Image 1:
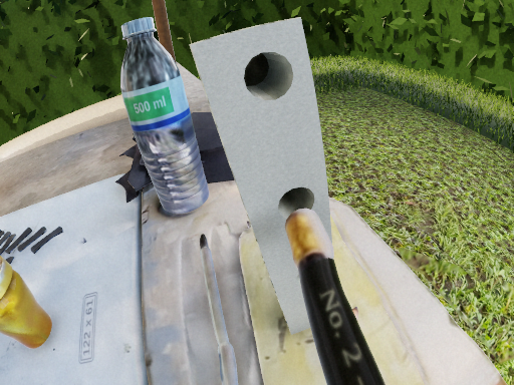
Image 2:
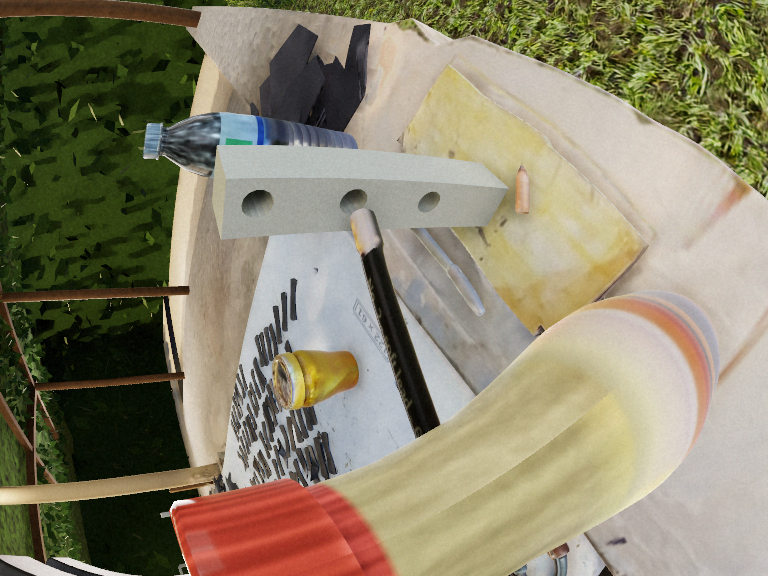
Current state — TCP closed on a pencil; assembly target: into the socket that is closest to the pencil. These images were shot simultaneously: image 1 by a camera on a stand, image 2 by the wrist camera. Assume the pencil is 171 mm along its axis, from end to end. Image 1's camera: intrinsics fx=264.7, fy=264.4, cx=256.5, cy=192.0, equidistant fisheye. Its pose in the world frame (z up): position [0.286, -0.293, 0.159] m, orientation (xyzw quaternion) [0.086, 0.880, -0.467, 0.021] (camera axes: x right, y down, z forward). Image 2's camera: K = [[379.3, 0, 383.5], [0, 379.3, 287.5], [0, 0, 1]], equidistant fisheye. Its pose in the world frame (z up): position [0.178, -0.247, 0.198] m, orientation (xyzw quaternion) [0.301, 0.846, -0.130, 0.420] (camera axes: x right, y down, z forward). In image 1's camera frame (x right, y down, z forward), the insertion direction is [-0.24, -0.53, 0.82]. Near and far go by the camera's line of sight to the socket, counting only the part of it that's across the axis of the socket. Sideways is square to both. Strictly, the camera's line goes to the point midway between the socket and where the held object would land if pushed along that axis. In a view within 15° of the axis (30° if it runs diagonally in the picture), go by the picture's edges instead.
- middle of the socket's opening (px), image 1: (296, 203)
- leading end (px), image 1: (301, 223)
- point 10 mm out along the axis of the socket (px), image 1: (307, 220)
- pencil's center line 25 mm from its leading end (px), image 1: (323, 273)
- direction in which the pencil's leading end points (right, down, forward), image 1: [-0.08, -0.42, 0.91]
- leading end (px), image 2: (362, 216)
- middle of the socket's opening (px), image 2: (353, 201)
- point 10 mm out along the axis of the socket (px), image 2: (362, 214)
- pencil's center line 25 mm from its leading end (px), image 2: (375, 258)
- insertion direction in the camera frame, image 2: [-0.45, -0.71, 0.54]
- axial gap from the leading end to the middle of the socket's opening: 9.4 mm
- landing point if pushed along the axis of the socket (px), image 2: (353, 204)
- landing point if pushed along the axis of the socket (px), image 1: (292, 207)

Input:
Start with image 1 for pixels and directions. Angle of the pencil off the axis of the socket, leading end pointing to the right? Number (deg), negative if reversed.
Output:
4

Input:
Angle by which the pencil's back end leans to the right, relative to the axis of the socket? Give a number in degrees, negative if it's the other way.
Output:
-4

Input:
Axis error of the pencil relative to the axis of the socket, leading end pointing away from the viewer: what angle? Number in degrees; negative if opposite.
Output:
12

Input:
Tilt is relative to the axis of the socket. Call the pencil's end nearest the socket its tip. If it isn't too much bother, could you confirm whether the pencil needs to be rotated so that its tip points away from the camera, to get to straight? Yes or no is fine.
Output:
No

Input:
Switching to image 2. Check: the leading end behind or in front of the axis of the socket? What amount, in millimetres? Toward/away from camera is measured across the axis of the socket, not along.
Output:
behind, 1.8 mm

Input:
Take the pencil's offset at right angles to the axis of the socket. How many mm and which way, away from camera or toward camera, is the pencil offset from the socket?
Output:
1.8 mm away from the camera.
